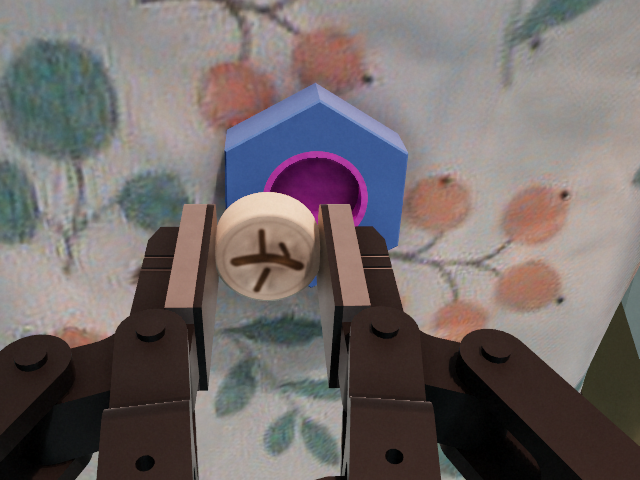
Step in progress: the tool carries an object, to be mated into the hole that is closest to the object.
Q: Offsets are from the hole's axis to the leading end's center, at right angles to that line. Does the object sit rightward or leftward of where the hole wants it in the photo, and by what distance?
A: Leftward, 13.1 mm
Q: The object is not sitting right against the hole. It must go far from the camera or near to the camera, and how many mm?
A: Far from the camera, by 6.7 mm.
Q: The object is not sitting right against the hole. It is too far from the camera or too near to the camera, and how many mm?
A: Too near to the camera, by 6.7 mm.
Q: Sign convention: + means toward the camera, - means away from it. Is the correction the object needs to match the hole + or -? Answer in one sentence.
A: The correction is -.
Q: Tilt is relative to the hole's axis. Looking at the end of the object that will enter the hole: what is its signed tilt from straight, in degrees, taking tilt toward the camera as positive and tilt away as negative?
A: 5°
